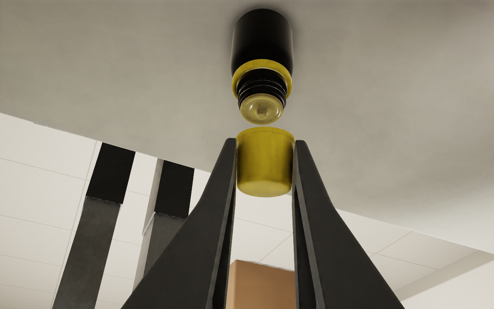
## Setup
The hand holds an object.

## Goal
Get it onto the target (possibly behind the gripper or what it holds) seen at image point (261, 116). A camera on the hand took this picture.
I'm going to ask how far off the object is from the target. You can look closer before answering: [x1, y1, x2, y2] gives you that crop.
[200, 90, 320, 210]
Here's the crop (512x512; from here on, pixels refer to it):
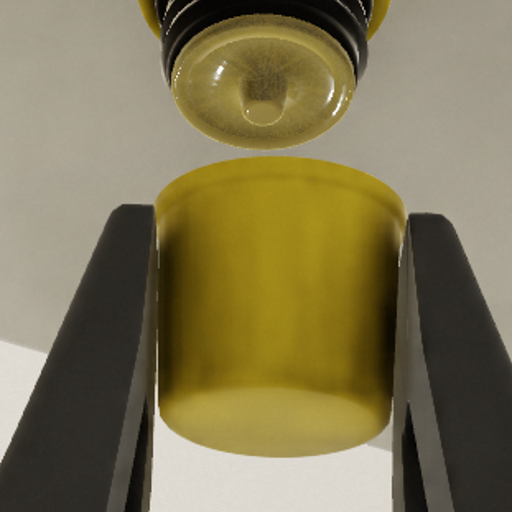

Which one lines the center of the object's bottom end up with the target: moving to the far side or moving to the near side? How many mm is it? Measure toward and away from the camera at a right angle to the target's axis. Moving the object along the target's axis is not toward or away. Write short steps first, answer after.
Leading end at [279, 214], target at [262, 114]
Gap along the axis ≈ 4.1 mm
Pushed straight on, it lands at [279, 178]
Its miss has a component of 64.6 px to the far side
Scale that way ≈ 7.92 px/mm
Offset = 64.6 / 7.92 = 8.2 mm
Final answer: near side, 8.2 mm

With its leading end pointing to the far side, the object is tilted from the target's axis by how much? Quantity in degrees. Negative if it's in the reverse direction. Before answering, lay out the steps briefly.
If it were straight, the object would be seen about 50° from end-on
It's seen about 64° from end-on
Its back end leans 64 - 50 = 14° to the far side, so its leading end points to the near side
Final answer: -14

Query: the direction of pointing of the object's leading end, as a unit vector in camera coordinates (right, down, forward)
[0.04, -0.91, 0.41]

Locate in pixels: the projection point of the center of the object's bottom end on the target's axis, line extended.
[262, 150]

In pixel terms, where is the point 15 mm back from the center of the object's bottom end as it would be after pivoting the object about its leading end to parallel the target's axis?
[279, 356]
